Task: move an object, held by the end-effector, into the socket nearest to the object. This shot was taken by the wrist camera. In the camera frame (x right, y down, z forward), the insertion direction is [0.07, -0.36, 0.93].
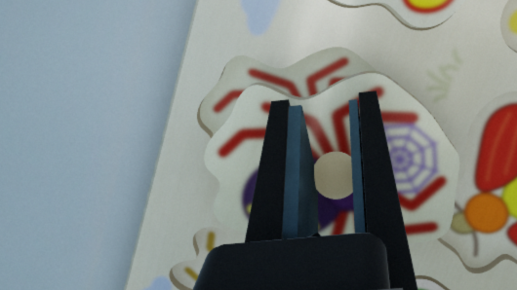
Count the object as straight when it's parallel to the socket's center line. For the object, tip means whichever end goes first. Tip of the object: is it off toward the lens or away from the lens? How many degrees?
Away from the lens, 6°

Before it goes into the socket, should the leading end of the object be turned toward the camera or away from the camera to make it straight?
toward

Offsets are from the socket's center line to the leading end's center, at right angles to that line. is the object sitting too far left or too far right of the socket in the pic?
too far right

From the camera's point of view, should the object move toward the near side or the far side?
Toward the far side.

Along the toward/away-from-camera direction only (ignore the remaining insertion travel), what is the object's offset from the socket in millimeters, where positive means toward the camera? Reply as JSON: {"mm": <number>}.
{"mm": 3.8}

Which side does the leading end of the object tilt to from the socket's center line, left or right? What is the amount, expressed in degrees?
0°

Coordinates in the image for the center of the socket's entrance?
(304, 136)

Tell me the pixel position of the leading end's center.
(331, 177)

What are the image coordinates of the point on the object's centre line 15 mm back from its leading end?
(328, 198)

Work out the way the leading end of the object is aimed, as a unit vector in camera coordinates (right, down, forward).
[0.04, -0.26, 0.97]

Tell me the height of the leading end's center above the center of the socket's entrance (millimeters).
31.5 mm

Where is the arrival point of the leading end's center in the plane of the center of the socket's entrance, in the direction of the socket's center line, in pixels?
(339, 133)

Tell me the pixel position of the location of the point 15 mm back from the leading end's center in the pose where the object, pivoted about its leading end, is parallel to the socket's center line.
(326, 204)
